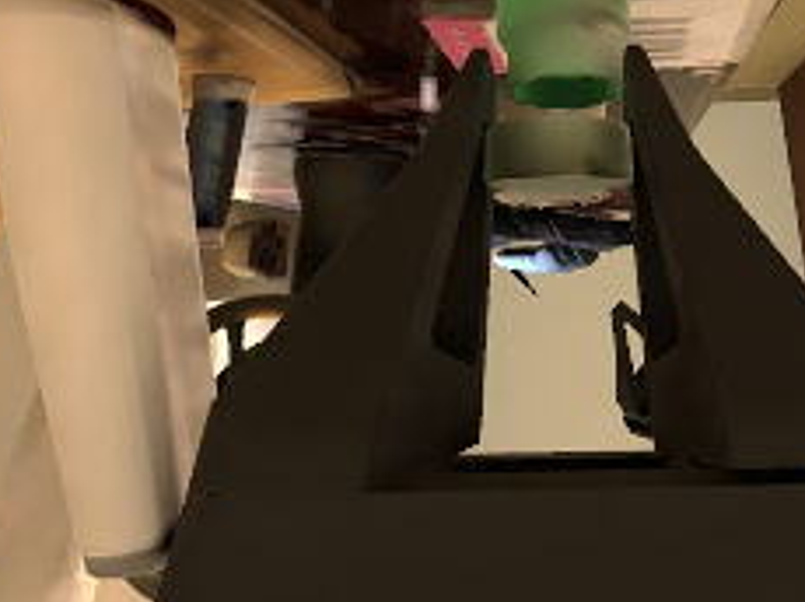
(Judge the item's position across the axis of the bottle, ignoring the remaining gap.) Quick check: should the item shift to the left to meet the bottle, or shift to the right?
It should shift to the right.
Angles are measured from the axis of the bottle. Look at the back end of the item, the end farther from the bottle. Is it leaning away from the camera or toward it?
Away
